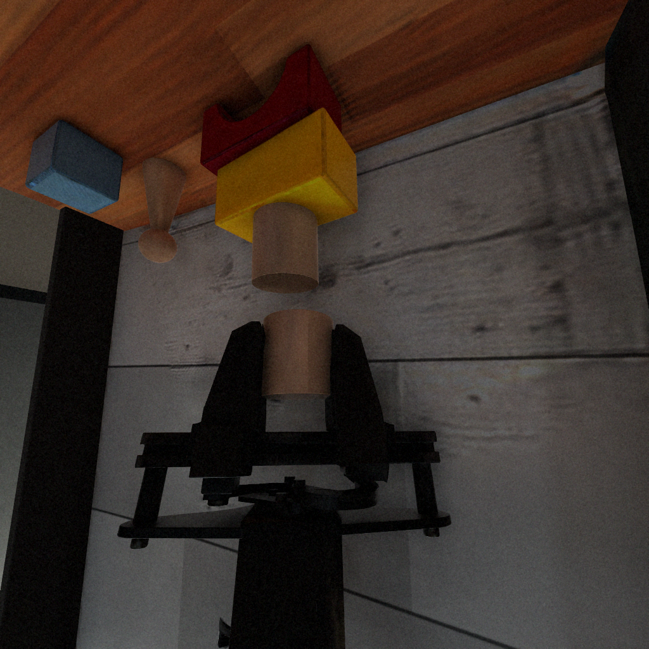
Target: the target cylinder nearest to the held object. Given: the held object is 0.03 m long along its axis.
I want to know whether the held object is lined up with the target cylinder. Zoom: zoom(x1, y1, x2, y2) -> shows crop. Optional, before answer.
zoom(160, 230, 380, 450)
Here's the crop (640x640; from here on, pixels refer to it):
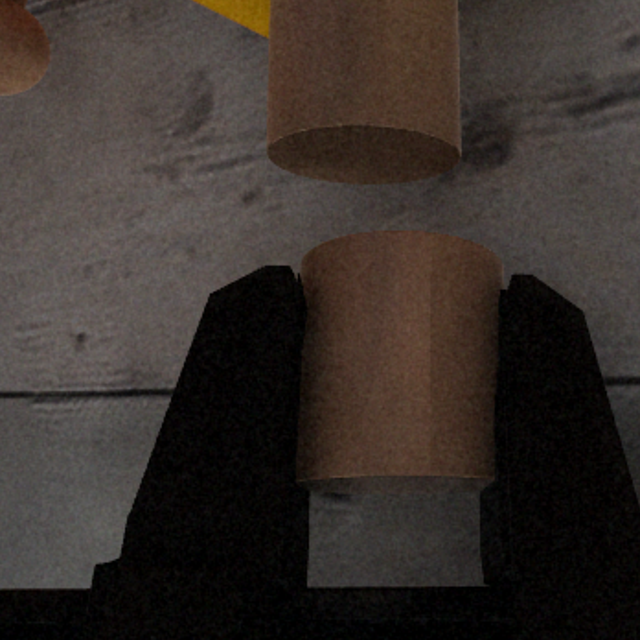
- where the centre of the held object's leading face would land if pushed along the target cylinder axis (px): [403, 155]
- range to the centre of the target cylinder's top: 12.1 cm
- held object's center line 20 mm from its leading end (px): [400, 407]
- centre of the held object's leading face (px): [403, 268]
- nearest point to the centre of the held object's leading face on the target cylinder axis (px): [363, 270]
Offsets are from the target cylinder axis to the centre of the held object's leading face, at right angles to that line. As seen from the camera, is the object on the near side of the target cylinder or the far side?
near
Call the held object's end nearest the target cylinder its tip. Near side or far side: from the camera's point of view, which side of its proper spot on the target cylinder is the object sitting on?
Near side
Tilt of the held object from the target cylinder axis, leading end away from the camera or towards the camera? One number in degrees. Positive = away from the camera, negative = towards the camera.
10
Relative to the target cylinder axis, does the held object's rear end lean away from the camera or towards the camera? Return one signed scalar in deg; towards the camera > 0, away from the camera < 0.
10
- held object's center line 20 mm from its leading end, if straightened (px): [402, 409]
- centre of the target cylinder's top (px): [365, 159]
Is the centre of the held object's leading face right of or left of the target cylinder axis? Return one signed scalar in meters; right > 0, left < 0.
0.0057
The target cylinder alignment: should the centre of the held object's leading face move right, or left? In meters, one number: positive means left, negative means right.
0.0057
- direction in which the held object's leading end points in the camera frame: [-0.02, -0.94, 0.33]
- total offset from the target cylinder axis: 0.0061 m
